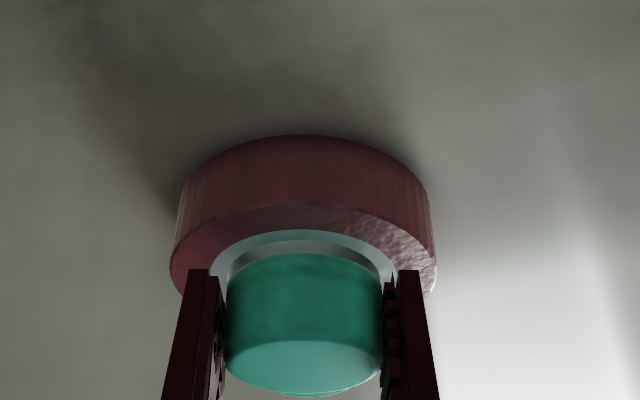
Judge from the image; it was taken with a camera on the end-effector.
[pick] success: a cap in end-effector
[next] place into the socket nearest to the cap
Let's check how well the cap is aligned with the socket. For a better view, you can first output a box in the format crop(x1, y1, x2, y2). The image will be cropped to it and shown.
crop(160, 120, 440, 400)
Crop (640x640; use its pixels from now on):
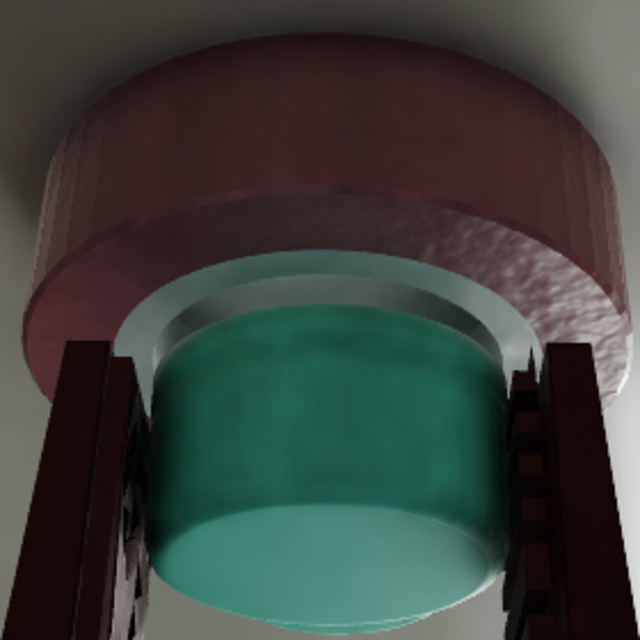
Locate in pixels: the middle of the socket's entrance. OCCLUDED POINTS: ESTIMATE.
(328, 371)
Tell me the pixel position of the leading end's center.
(330, 393)
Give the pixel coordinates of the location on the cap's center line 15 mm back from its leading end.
(327, 545)
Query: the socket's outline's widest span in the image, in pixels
349 px
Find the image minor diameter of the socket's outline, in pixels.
177 px
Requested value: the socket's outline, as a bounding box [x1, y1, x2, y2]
[152, 274, 501, 451]
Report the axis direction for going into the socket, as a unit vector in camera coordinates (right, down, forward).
[0.01, -0.80, 0.60]
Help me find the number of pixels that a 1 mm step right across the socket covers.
9.7
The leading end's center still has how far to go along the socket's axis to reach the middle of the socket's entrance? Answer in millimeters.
8.8 mm
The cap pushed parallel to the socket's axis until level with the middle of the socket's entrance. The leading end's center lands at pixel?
(332, 313)
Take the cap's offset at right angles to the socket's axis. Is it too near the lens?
Yes
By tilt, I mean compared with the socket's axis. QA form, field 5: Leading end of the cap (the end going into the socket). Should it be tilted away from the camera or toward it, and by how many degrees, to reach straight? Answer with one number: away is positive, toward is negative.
2°
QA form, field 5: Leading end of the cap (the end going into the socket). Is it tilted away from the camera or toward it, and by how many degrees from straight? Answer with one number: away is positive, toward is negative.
-2°
